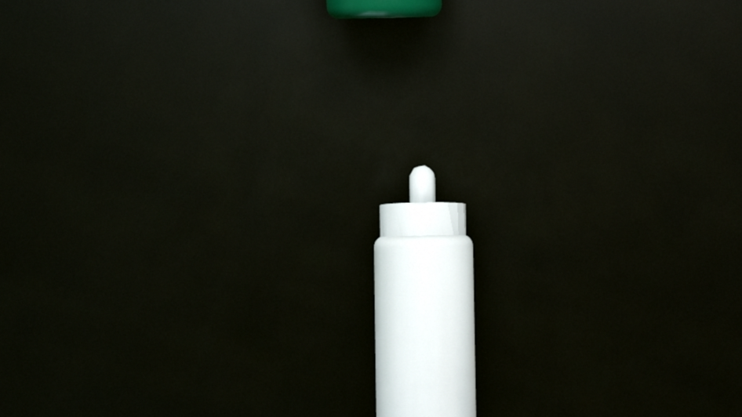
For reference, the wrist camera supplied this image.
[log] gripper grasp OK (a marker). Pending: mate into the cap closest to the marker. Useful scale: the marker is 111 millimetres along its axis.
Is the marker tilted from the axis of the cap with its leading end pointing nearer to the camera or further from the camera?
further
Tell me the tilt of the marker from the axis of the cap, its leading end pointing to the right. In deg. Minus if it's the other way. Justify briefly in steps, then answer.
Leading end at (421,165)
30 mm back along its center line: (424,339)
If it were straight, that would be at (425,331)
The difference has a component of 2.0 px to the left
At about 5.71 px/mm, that's 2.0 / 5.71 = 0.4 mm
Its rear end leans asin(0.4 / 30) = 1° that way, so its leading end points to the right
Answer: 1
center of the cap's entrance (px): (384,16)
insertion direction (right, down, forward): [-0.02, -0.98, -0.20]
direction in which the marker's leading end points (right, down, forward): [-0.02, -1.00, 0.05]
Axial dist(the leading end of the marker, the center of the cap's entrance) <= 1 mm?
no
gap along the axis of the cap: 25.4 mm
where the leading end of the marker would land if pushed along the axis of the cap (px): (418,16)
